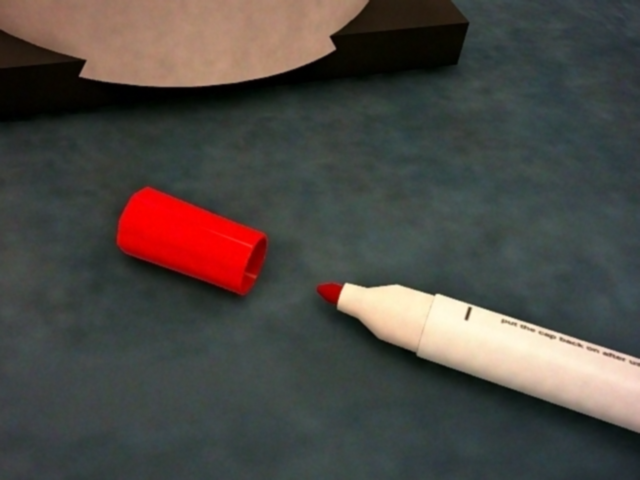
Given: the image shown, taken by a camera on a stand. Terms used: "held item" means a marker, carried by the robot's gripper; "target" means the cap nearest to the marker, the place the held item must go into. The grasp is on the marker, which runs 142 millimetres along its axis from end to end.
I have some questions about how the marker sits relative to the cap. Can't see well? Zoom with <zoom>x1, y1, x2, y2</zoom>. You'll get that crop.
<zoom>170, 150, 440, 420</zoom>
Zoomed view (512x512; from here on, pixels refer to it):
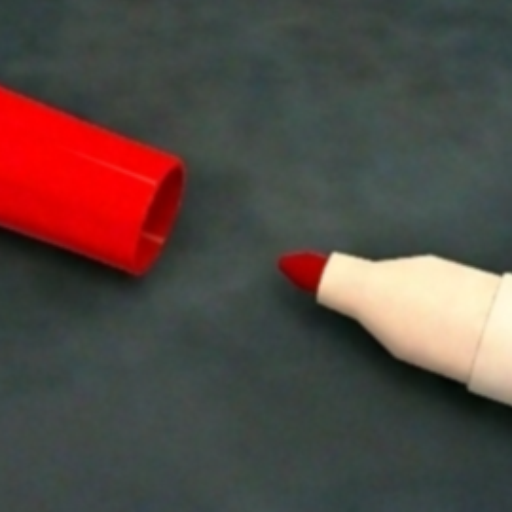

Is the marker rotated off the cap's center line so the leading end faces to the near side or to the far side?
Far side

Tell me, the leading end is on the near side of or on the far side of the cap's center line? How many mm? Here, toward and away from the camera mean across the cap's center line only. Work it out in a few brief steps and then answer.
Leading end at (280, 262), cap at (160, 217)
Gap along the axis ≈ 16.1 mm
Pushed straight in, it lands at (160, 216)
Its miss has a component of 0.1 px to the far side
Scale that way ≈ 1.98 px/mm
Offset = 0.1 / 1.98 = 0.1 mm
Answer: Far side, 0.1 mm

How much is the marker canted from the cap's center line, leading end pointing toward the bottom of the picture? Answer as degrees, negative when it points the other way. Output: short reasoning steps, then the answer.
Leading end at (280, 262)
20 mm back along its center line: (437, 314)
If it were straight, that would be at (435, 320)
The difference has a component of 6.4 px toward the top of the picture
At about 8.43 px/mm, that's 6.4 / 8.43 = 0.8 mm
Its back end leans asin(0.8 / 20) = 2° that way, so its leading end points toward the bottom of the picture
Answer: 2
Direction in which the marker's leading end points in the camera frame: [-0.93, -0.29, 0.23]
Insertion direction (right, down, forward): [-0.93, -0.34, 0.17]
